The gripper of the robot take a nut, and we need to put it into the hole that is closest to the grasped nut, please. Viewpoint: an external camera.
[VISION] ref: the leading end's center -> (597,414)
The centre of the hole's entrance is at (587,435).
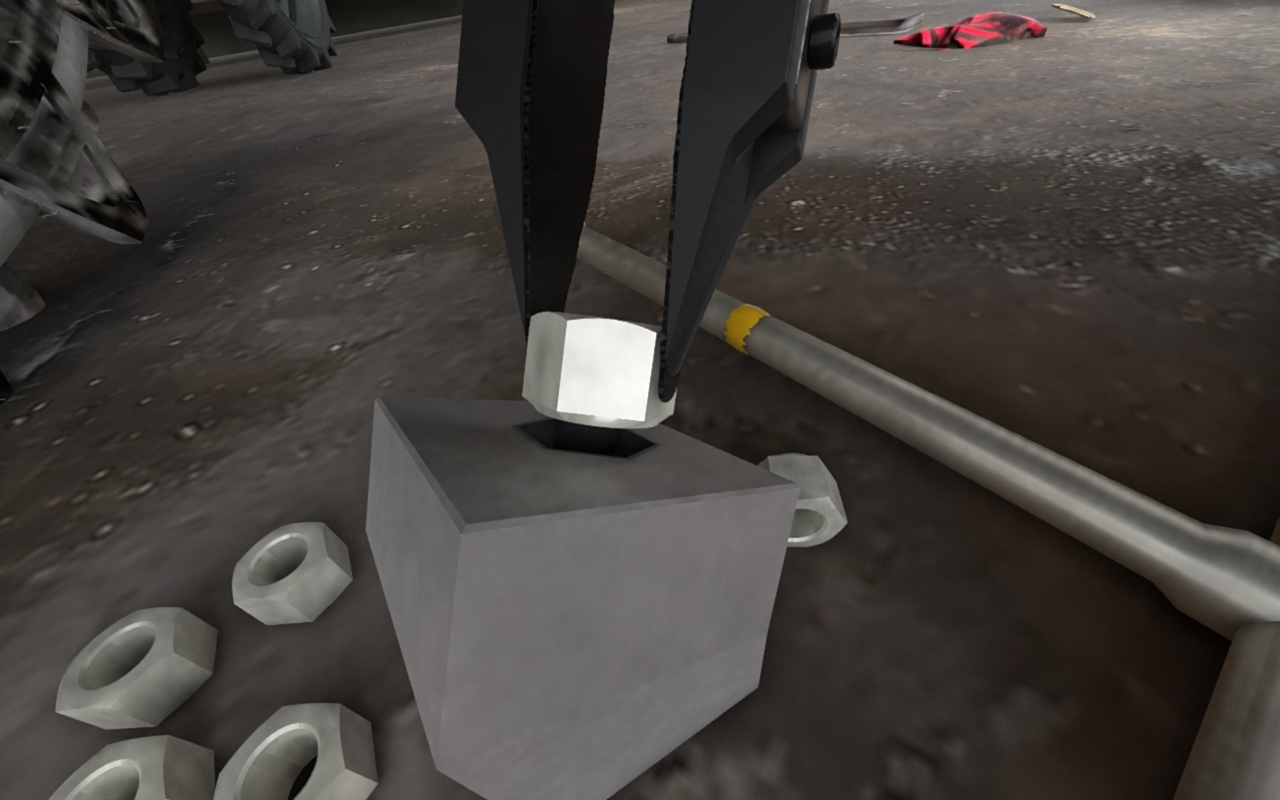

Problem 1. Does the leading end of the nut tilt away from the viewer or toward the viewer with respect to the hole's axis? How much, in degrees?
3° toward
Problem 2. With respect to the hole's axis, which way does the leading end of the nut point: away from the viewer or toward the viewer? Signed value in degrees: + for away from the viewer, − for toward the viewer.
-3
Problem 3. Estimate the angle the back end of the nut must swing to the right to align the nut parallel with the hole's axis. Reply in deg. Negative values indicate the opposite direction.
1
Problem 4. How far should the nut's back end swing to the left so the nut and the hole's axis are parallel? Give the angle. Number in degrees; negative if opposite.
-1
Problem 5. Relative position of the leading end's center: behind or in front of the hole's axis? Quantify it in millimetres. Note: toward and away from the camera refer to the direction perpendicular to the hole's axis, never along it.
8.3 mm in front
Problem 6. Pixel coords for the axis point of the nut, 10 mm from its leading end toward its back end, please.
(606,348)
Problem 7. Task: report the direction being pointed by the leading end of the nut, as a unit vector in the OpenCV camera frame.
[-0.13, 0.98, 0.12]
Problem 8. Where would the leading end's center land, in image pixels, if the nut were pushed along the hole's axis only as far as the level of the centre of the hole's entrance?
(592,450)
